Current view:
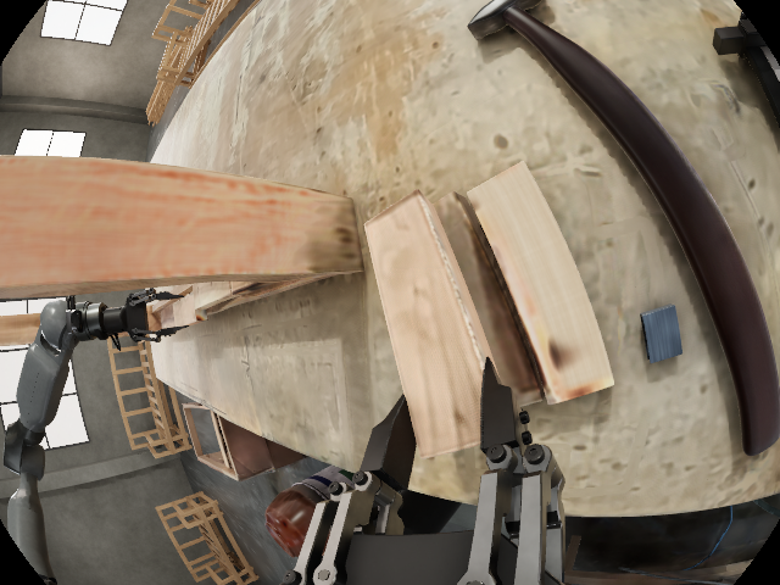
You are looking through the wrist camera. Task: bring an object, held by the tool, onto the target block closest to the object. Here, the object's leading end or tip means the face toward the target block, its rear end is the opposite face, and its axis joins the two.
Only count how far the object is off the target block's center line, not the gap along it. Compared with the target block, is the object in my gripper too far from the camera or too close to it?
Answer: It's too far from the camera.
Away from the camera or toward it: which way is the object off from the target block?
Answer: away
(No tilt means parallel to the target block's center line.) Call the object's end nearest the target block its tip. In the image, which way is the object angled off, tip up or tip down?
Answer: Tip down
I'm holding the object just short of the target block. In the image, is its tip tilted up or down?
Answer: Down
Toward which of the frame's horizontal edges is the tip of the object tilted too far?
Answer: Toward the bottom edge
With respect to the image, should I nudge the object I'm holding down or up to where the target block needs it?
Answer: up
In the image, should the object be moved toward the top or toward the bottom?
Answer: Top
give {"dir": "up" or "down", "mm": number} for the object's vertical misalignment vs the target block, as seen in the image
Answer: {"dir": "down", "mm": 1.3}
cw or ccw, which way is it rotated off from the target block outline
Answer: ccw
